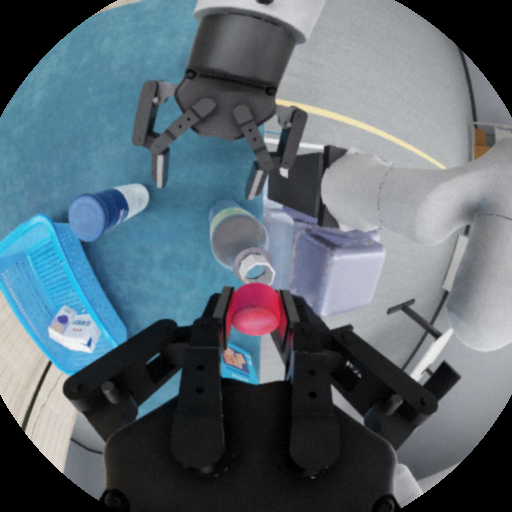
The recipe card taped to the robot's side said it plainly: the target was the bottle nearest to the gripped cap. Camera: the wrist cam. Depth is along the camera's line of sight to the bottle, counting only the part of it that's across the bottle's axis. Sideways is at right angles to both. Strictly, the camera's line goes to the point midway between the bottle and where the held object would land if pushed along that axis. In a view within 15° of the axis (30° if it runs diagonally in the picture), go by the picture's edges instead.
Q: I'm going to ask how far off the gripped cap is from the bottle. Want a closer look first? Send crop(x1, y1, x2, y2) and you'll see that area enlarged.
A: crop(180, 240, 290, 350)
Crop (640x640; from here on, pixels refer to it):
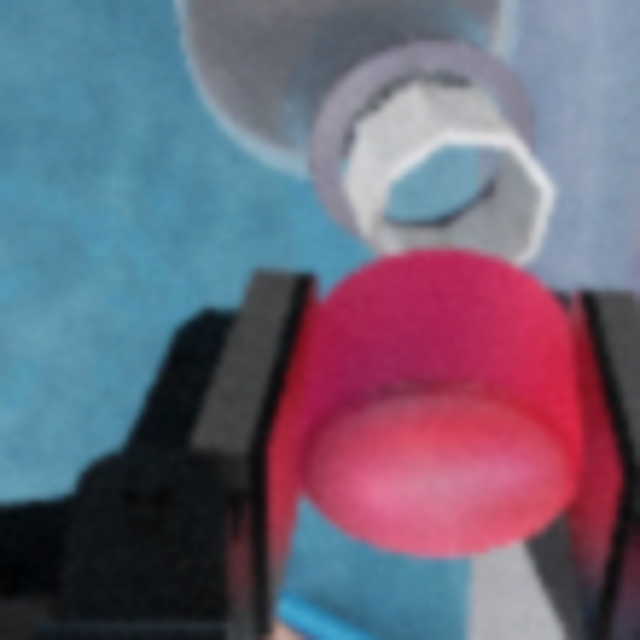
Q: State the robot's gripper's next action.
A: Tilt the gripped cap's back end 17° right and 3° to the near side, pivoting on its leading end. Shift the gripped cap 9.4 mm right and 3.5 mm to the near side. Then slide it straight on.
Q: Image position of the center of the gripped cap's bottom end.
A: (440, 350)
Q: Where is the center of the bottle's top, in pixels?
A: (462, 217)
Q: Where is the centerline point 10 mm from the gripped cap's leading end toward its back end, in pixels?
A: (439, 414)
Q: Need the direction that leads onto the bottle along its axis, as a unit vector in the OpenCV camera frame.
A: [-0.25, -0.38, 0.89]
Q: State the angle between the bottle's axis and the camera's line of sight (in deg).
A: 33°
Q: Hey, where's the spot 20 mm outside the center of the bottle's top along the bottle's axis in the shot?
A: (510, 302)
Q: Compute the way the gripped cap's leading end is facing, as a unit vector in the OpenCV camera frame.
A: [0.01, -0.53, 0.85]
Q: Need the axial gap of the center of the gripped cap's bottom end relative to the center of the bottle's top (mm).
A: 17.7 mm
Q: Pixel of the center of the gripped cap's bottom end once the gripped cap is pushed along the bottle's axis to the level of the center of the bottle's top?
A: (405, 270)
